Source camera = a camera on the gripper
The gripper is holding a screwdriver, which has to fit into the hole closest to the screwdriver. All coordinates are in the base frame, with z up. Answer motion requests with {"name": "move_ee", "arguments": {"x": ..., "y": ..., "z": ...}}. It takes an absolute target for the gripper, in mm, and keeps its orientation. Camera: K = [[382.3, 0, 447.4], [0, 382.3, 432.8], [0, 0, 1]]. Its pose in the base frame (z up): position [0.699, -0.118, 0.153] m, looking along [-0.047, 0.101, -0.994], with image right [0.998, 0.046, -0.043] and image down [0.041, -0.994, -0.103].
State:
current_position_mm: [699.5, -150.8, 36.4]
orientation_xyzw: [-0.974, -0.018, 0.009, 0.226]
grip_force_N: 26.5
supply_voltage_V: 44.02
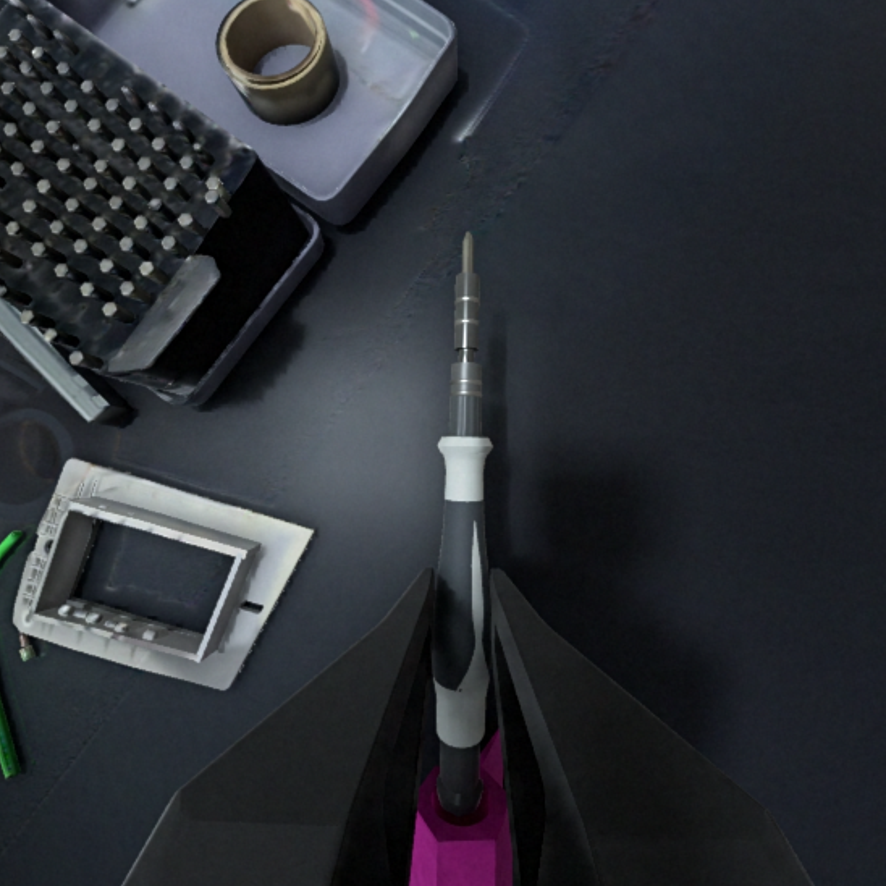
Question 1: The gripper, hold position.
{"name": "move_ee", "arguments": {"x": 699.5, "y": -150.8, "z": 36.4}}
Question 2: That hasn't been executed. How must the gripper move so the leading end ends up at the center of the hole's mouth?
{"name": "move_ee", "arguments": {"x": 700.1, "y": -151.4, "z": 36.6}}
